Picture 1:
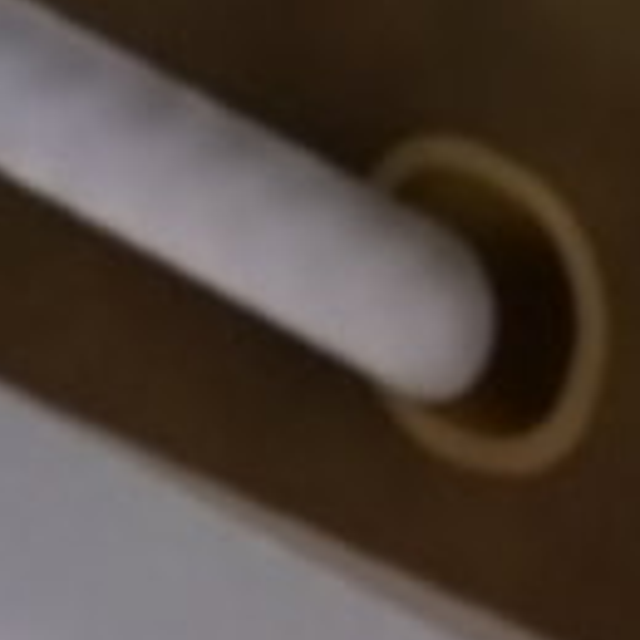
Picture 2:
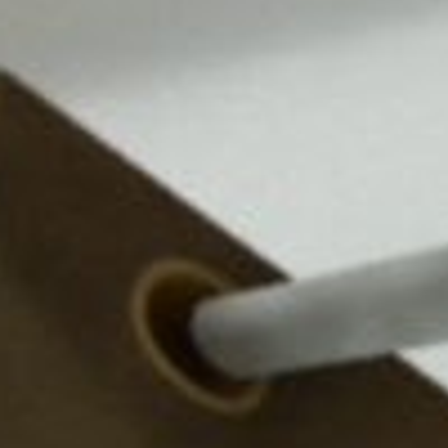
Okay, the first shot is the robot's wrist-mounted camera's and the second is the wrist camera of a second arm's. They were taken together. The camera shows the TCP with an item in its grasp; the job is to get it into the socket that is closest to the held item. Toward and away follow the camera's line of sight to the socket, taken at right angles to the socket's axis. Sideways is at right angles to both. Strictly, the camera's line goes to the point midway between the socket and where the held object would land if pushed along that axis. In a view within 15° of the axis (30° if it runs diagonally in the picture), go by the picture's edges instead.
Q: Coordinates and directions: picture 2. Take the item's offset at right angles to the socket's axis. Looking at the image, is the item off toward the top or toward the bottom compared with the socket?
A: It's off toward the bottom of the image.
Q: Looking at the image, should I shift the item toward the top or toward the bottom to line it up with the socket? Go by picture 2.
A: Shift it toward the top of the image.
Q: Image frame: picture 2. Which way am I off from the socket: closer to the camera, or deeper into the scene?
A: Deeper into the scene.
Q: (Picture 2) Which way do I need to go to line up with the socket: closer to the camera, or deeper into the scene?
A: Closer to the camera.
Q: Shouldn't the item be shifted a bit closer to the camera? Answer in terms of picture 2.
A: Yes
